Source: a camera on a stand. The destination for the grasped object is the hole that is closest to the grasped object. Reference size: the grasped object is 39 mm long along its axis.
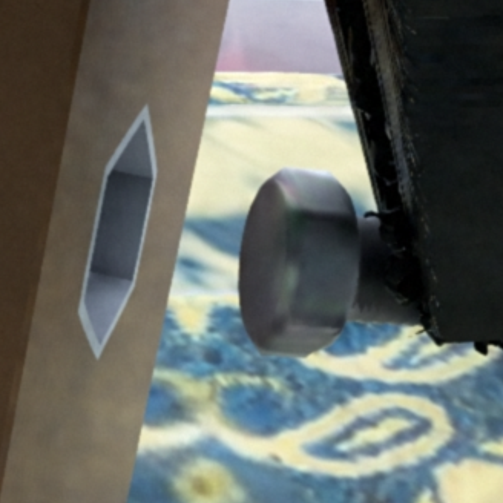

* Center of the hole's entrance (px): (121, 234)
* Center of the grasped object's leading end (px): (260, 261)
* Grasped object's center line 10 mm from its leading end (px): (343, 268)
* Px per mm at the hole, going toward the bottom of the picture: 8.4
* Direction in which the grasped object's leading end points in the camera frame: [-0.99, -0.07, -0.15]
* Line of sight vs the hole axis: 78°
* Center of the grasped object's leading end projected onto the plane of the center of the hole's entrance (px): (119, 231)
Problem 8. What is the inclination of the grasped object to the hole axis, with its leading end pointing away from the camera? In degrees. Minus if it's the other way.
-22
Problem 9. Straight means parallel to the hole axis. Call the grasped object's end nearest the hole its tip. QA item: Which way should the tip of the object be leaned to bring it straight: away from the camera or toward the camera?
The tip should be leaned 22° away from the camera.
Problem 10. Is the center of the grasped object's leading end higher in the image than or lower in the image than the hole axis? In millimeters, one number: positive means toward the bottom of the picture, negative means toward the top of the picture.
-0.3
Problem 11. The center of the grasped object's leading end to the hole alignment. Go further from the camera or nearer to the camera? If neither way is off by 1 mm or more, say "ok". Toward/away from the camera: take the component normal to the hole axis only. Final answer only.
Further
